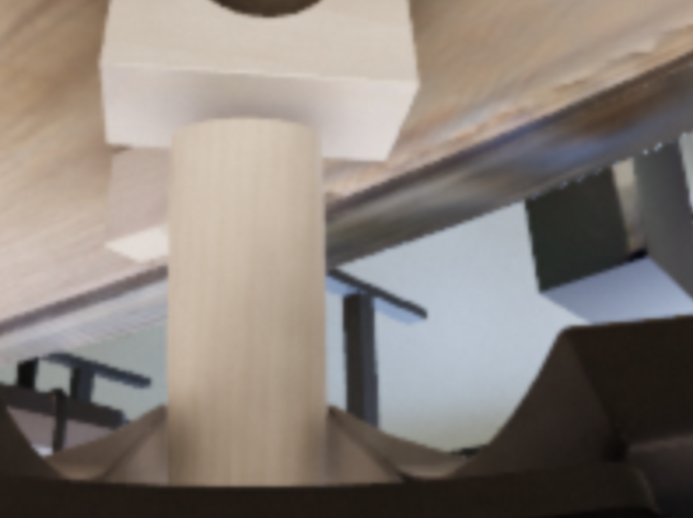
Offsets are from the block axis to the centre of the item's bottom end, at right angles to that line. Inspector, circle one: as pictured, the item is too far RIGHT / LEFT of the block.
Left
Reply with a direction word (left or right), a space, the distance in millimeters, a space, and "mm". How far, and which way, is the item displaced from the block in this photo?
left 1.6 mm
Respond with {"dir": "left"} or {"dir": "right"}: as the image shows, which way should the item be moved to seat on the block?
{"dir": "right"}
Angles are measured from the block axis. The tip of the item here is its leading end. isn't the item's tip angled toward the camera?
yes
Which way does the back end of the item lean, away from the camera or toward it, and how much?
Away from the camera, 17 degrees.
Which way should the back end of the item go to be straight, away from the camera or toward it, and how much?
Toward the camera, 17 degrees.
